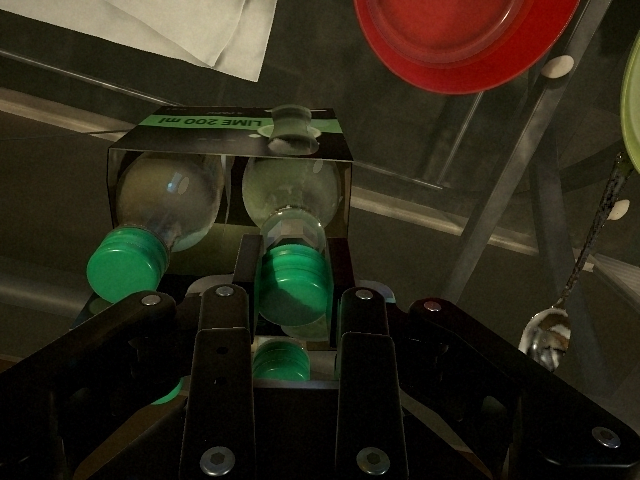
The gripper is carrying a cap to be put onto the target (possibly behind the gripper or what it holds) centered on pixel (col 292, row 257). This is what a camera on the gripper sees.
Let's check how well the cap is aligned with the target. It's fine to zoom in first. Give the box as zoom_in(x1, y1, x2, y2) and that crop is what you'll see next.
zoom_in(230, 210, 340, 320)
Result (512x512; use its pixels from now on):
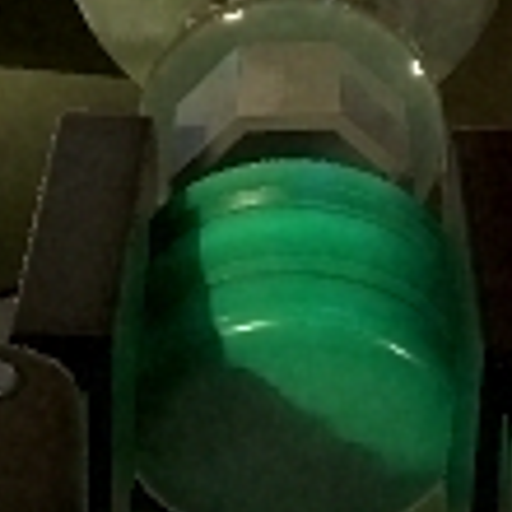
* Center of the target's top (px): [292, 222]
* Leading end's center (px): [293, 278]
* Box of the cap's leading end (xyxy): [126, 157, 458, 388]
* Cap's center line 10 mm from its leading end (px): [292, 375]
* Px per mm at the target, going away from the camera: 11.1
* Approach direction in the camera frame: [-0.05, -0.45, 0.89]
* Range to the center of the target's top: 17.7 cm
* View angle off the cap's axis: 46 degrees
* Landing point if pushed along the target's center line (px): [293, 243]
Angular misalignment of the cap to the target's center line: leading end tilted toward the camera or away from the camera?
Toward
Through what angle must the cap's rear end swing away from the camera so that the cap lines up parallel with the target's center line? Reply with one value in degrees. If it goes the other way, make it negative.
-15
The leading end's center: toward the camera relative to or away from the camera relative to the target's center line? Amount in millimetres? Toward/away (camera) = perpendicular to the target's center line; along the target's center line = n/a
1.9 mm away
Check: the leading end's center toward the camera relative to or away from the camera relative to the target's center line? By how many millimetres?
1.9 mm away
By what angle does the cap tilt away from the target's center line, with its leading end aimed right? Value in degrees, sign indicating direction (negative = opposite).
0
